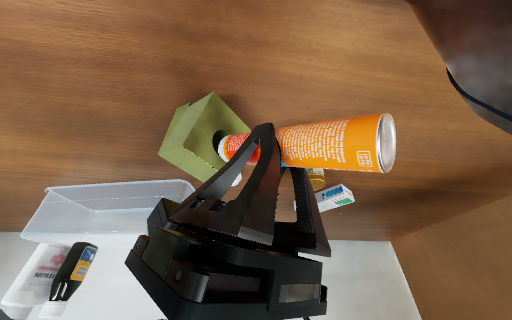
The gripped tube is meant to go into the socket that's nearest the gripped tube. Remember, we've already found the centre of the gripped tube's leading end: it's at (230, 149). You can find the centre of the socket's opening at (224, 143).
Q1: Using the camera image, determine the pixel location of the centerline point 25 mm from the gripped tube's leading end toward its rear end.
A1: (245, 148)
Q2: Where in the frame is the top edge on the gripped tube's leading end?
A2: (227, 135)
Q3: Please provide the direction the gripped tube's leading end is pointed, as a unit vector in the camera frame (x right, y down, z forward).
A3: [-0.66, -0.02, 0.75]
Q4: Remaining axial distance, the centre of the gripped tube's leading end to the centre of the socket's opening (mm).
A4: 7.1 mm
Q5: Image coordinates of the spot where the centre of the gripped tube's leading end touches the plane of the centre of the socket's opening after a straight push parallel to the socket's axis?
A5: (225, 150)
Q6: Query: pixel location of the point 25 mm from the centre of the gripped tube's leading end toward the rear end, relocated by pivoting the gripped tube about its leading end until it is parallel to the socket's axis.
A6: (248, 144)
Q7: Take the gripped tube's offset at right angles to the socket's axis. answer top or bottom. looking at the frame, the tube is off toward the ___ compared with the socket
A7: bottom
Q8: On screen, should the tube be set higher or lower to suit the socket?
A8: higher
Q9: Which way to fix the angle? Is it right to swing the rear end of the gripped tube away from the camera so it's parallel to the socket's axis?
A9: yes
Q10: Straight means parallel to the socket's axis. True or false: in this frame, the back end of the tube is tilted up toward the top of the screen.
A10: False
